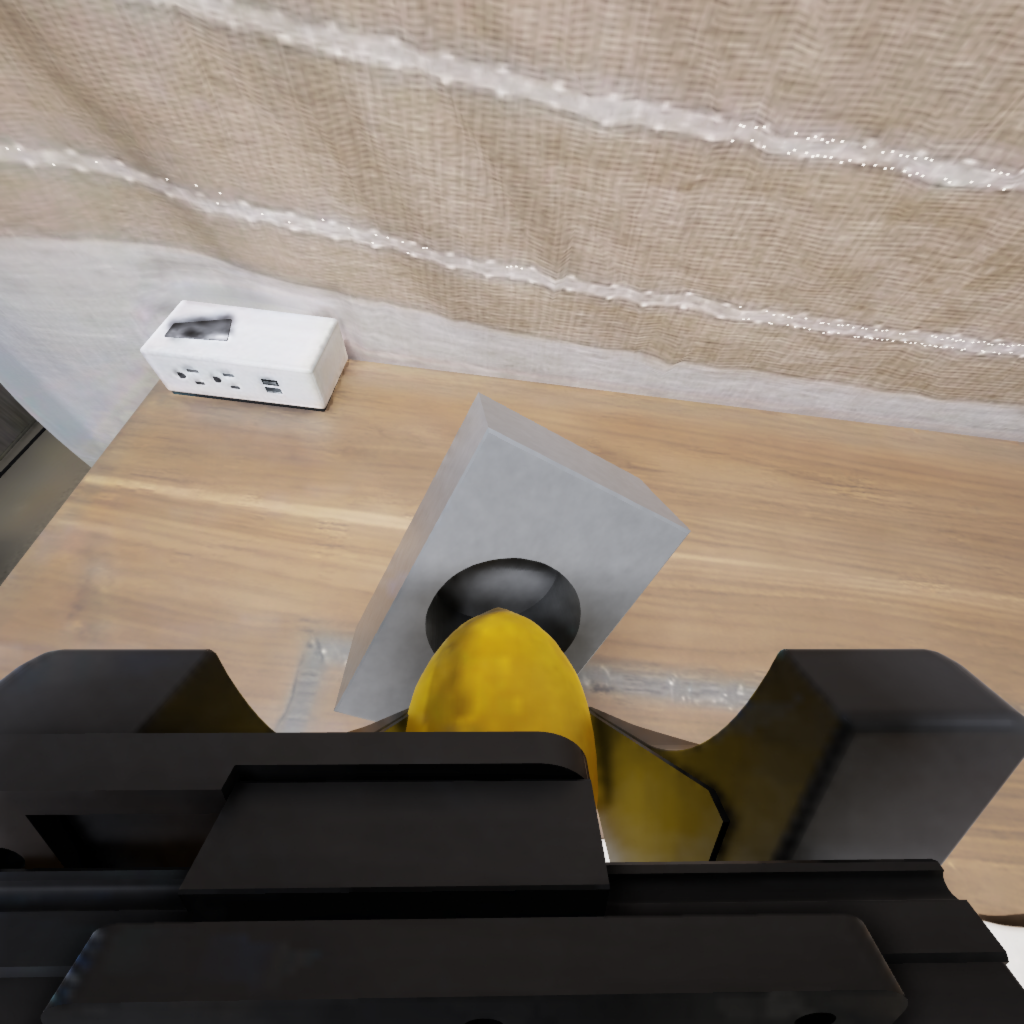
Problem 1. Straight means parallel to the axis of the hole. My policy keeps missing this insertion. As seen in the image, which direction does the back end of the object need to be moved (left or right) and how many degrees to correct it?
Right, 8.2 degrees
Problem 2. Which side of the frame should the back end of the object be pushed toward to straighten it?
Right
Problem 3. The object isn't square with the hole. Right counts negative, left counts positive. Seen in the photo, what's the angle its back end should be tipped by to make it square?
-8.2°
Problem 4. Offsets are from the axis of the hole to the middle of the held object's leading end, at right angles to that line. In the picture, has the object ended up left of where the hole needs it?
Yes
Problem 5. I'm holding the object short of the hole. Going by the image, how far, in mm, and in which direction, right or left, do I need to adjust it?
1.5 mm, right
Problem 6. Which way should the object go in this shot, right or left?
It should go right.
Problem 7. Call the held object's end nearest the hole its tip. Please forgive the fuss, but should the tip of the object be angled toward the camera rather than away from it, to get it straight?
No
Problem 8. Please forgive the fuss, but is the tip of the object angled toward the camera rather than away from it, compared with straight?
Yes
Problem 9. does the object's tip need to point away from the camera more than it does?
yes
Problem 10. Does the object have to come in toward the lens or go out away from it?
out
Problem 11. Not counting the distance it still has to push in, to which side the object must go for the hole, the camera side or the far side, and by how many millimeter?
To the far side, 10.3 mm.
